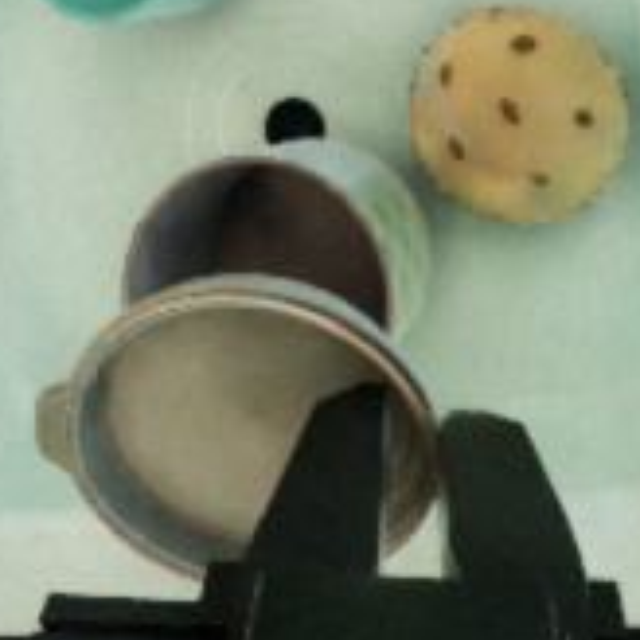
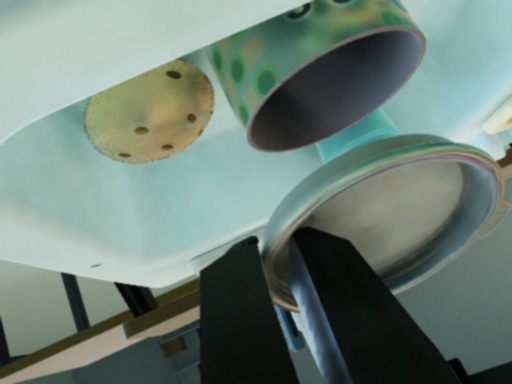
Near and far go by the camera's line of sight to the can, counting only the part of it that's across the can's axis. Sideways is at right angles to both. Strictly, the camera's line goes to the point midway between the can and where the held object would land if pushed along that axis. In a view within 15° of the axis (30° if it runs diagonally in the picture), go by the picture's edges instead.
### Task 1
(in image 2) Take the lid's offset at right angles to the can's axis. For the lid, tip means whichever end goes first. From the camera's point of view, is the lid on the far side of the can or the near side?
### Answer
The near side
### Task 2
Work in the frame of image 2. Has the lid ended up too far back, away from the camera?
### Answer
No
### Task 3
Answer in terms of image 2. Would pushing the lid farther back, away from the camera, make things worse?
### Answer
No
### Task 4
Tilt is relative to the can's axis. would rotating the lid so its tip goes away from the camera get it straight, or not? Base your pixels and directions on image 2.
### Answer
no
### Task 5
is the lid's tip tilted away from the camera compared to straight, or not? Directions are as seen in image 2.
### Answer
yes
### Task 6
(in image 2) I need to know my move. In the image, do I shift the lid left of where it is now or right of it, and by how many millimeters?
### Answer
Right of it, 9 mm
